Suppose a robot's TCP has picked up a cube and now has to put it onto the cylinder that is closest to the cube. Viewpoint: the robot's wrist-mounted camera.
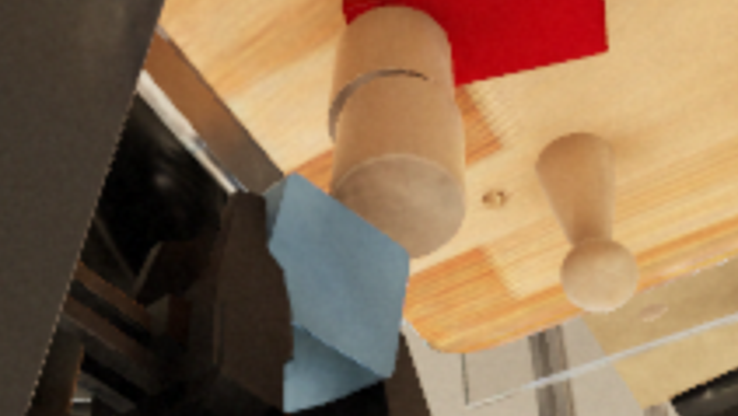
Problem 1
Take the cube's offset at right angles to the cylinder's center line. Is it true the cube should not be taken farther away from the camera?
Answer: No
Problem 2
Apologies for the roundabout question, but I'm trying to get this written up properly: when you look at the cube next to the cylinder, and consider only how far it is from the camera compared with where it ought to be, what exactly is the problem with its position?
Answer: It's too close to the camera
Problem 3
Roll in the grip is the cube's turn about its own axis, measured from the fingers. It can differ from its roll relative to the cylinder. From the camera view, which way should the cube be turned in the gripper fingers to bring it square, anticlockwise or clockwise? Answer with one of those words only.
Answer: clockwise
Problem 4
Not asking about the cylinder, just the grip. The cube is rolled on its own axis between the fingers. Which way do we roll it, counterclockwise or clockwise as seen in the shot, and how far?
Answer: Clockwise, 10.4°
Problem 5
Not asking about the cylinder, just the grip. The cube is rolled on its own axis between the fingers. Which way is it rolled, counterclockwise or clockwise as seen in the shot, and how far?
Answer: Counterclockwise, 10.4°
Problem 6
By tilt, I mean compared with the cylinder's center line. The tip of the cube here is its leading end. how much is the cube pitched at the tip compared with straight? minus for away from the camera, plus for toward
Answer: +10.7°
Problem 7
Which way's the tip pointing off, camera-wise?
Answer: Toward the camera.
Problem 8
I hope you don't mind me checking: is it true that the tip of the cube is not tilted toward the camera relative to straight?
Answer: No
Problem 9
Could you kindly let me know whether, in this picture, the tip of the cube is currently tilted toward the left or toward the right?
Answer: The tip is tilted toward the right.
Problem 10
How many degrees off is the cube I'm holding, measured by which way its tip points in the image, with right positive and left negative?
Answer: 6.6°
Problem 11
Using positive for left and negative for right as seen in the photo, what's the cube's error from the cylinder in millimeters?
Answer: +18 mm
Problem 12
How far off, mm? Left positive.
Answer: 18 mm
